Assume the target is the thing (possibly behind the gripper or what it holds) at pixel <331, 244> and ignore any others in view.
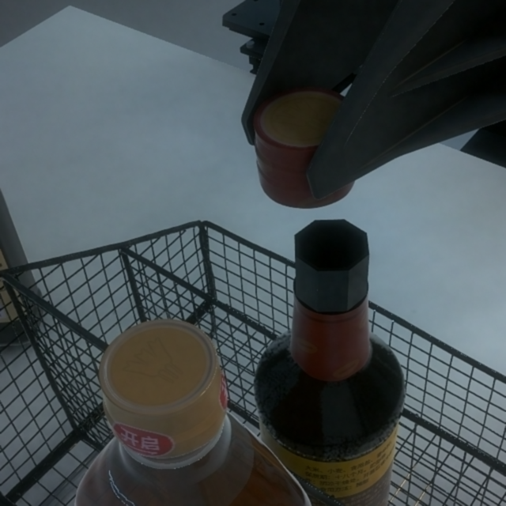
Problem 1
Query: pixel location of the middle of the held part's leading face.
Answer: (307, 178)
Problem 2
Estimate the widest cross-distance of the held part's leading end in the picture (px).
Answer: 97 px
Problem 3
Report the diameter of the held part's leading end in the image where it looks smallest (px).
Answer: 65 px
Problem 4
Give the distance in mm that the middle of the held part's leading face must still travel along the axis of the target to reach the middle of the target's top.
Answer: 26.0 mm
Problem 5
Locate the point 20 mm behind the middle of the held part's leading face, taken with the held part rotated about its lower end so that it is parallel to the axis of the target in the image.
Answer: (307, 127)
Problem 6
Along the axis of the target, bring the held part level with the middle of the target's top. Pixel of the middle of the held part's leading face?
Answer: (308, 235)
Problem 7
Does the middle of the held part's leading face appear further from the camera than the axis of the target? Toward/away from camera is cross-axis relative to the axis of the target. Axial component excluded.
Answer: yes
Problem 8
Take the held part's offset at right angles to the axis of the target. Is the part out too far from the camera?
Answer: Yes
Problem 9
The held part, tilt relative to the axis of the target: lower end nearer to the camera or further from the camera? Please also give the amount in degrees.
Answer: further, 2°
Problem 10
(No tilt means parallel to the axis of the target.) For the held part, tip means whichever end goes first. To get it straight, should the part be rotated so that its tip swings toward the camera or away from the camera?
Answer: Toward the camera
